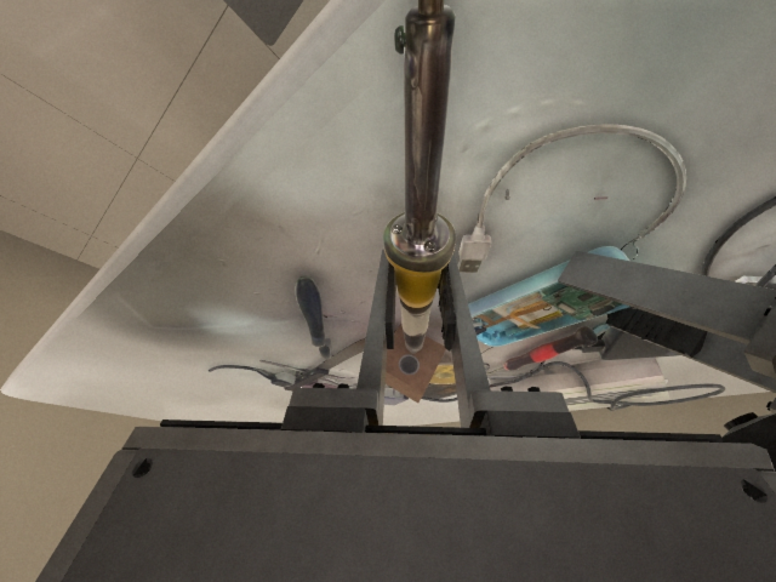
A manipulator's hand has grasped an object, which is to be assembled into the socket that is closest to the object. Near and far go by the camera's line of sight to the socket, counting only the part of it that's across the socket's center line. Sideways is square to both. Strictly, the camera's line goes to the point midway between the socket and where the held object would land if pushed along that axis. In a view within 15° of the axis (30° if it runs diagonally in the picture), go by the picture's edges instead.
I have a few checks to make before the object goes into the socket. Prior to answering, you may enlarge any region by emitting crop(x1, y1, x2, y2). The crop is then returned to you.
crop(320, 280, 450, 410)
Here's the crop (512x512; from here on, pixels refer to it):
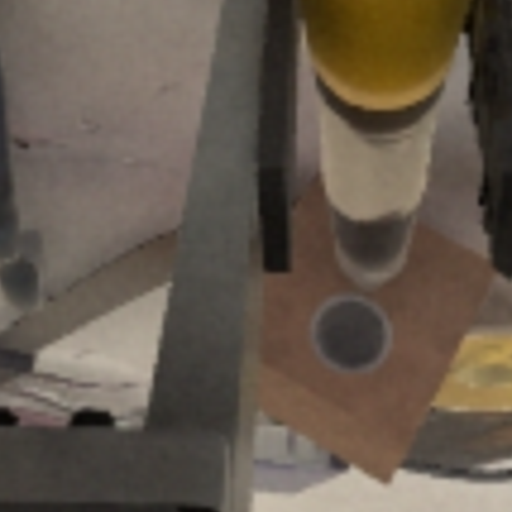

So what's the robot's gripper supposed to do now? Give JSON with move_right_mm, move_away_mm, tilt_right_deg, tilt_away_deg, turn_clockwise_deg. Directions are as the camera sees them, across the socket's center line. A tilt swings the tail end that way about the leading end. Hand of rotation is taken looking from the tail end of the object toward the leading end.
{"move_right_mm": 0.2, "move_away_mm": -8.5, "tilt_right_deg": 6, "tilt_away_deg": 2, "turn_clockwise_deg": 0}
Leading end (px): [369, 276]
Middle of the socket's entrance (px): [351, 333]
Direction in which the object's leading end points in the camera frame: [0.05, 0.54, 0.84]
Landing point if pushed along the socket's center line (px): [362, 296]
